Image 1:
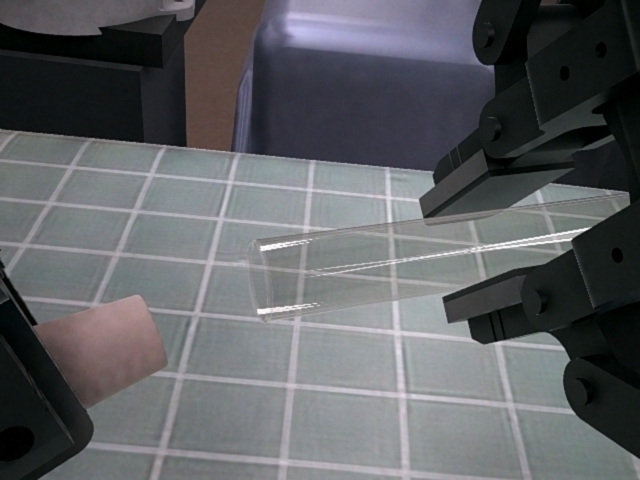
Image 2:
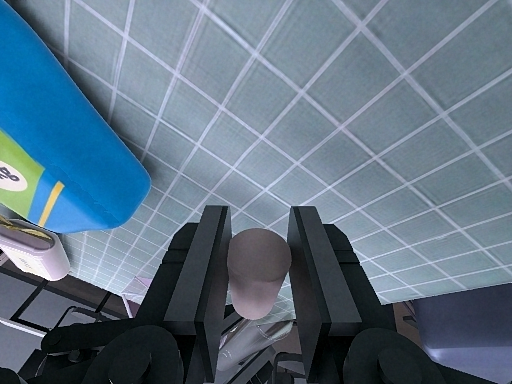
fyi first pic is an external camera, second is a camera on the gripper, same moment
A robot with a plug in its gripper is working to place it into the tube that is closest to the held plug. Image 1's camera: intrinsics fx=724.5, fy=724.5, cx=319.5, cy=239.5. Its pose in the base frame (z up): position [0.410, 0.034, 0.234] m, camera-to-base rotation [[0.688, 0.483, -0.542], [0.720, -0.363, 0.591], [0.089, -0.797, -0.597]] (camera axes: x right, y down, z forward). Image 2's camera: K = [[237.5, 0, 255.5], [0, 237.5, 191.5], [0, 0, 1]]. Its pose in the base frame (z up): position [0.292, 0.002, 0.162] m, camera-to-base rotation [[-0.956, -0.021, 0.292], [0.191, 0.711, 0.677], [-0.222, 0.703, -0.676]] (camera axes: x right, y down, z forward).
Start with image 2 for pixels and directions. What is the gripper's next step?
Tilt the plug's tail end 8 degrees right and 11 degrees down in the image, pivoting on its leading end. Shift the plug 15.3 mm right and 0.8 mm up in the image. Then slide it straight in.
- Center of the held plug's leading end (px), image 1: (153, 329)
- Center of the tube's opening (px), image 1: (256, 281)
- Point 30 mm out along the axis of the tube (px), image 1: (121, 301)
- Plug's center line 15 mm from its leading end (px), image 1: (79, 360)
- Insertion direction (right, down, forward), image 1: [0.94, -0.12, 0.31]
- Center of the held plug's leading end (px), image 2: (252, 298)
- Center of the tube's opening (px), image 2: (273, 315)
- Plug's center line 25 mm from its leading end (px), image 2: (258, 256)
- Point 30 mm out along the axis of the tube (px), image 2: (296, 295)
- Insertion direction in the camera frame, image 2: [-0.22, 0.63, 0.74]
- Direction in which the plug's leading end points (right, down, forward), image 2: [-0.08, 0.78, 0.62]
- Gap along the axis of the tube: 25.1 mm
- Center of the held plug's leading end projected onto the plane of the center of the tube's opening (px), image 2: (240, 315)
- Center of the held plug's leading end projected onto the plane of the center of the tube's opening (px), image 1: (275, 310)
